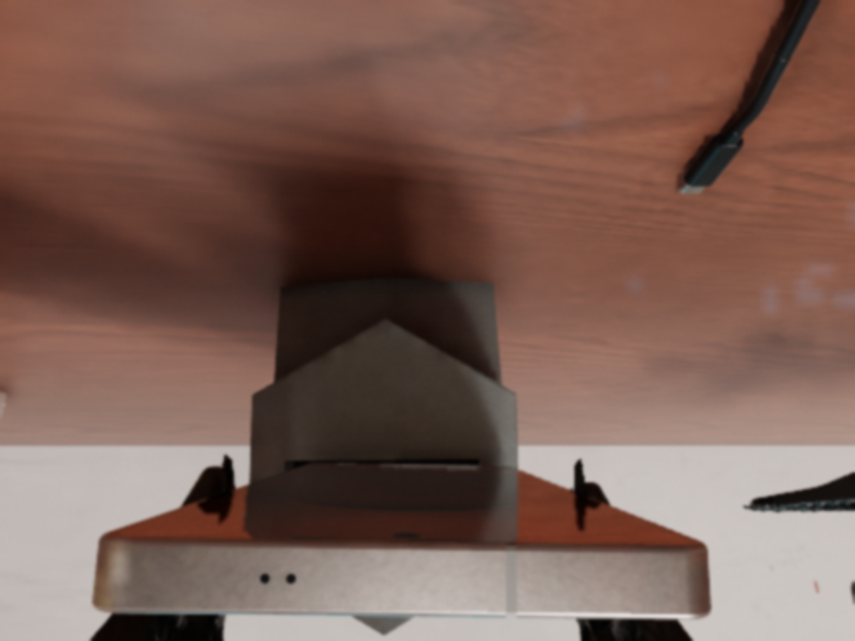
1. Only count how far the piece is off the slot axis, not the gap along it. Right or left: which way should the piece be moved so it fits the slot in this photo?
left
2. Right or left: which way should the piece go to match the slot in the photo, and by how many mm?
Left, 10.2 mm
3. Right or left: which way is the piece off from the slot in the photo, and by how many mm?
Right, 10.2 mm
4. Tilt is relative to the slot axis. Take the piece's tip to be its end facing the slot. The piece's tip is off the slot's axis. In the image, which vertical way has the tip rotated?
Down
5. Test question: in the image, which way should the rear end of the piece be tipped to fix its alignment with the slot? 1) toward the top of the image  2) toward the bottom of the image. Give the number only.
2
